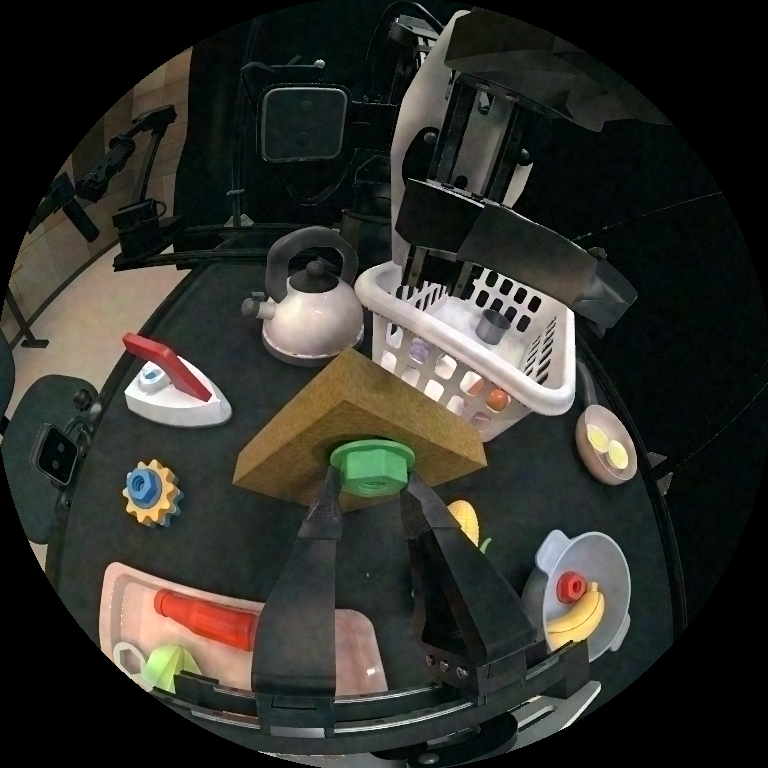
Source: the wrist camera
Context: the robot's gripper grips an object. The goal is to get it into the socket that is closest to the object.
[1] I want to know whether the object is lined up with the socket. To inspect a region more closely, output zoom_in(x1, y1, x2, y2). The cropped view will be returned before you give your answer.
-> zoom_in(250, 370, 440, 560)
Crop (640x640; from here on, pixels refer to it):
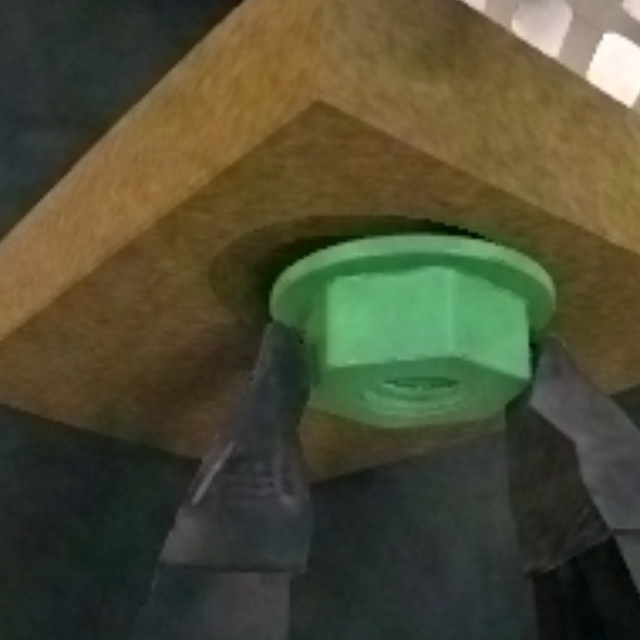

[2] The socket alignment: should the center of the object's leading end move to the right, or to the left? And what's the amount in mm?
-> 5 mm left

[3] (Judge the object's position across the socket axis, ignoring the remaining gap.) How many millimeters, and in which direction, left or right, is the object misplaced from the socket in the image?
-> 5 mm, right

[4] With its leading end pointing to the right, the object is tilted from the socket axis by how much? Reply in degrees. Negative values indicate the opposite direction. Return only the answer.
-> -1

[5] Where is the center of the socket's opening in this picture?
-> (368, 292)

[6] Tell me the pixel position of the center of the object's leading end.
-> (412, 300)

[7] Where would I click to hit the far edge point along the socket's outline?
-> (370, 349)

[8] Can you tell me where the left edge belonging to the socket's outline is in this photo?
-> (210, 287)

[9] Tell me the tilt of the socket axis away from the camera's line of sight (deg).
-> 65

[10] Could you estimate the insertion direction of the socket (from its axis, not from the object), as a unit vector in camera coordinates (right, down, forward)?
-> [-0.03, -0.76, 0.65]

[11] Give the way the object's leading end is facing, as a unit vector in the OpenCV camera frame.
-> [-0.05, -0.75, 0.66]

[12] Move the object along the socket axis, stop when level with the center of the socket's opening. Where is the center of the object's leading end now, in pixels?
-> (412, 294)
